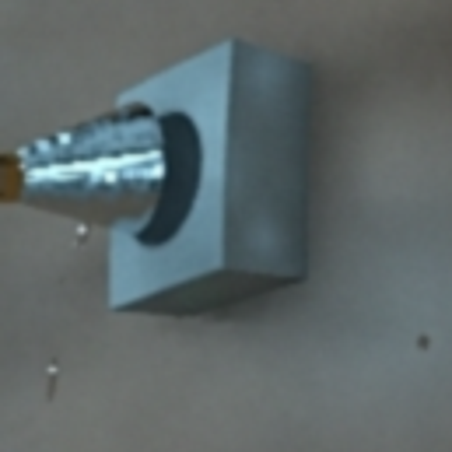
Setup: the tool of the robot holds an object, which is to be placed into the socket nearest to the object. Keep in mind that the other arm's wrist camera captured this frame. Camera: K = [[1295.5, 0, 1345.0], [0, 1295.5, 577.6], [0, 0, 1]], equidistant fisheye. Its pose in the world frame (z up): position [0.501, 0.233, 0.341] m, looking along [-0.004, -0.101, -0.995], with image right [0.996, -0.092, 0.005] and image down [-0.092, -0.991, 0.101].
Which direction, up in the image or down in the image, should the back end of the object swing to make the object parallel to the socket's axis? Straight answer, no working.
Up
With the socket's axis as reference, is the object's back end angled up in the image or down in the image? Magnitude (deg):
Down, 11 degrees
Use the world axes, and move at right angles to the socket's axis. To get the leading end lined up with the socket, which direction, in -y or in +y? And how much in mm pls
-y, 5.8 mm
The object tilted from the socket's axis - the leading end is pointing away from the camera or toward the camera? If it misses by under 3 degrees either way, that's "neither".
Toward
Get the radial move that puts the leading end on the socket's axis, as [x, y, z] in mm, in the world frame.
[10.3, -5.8, 0.0]
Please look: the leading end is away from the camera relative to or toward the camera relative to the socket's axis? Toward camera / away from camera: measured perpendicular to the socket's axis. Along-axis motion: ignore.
Away
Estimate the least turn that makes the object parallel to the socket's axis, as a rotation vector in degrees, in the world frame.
[-9, 8, 0]
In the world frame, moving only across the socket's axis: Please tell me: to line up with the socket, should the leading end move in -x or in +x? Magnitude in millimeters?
+x, 10.3 mm
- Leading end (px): (133, 167)
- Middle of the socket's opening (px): (162, 179)
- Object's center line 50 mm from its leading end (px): (14, 177)
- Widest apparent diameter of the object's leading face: 133 px
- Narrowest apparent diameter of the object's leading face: 58 px
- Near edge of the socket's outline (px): (198, 186)
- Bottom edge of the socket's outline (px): (147, 246)
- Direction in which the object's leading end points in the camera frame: [0.12, -0.26, 0.96]
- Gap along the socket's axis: 6.2 mm
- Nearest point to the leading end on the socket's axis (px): (149, 176)
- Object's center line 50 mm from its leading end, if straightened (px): (24, 147)
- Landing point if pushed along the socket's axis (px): (146, 170)
